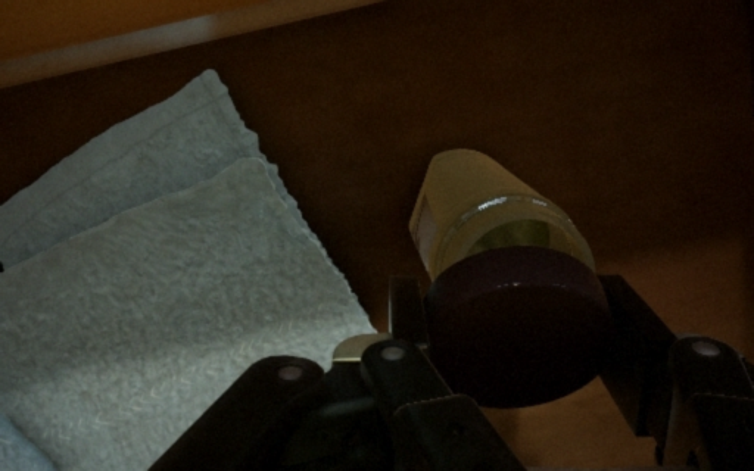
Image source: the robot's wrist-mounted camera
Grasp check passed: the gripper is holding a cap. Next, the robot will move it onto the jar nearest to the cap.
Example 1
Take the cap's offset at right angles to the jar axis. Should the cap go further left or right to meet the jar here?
right

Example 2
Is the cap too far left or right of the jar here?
left

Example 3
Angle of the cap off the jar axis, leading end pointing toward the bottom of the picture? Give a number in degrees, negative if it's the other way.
-25

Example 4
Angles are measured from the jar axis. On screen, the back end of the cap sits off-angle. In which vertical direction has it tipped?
Down

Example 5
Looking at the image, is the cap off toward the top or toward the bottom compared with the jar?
It's off toward the bottom of the image.

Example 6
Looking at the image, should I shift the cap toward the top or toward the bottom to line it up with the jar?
Shift it toward the top of the image.

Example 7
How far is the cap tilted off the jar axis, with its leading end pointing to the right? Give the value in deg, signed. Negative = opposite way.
3

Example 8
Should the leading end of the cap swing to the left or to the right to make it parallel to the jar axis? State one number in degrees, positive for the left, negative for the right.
3

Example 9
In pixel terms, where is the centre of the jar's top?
(522, 283)

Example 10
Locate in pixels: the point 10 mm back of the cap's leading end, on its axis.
(516, 346)

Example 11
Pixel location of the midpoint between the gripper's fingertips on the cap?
(502, 308)

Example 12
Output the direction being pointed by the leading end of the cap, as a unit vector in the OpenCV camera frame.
[0.00, -0.66, 0.75]

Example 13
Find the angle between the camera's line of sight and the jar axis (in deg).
26

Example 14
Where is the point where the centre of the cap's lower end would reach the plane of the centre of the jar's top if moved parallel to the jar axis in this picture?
(496, 293)

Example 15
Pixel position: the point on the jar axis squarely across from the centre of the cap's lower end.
(537, 302)
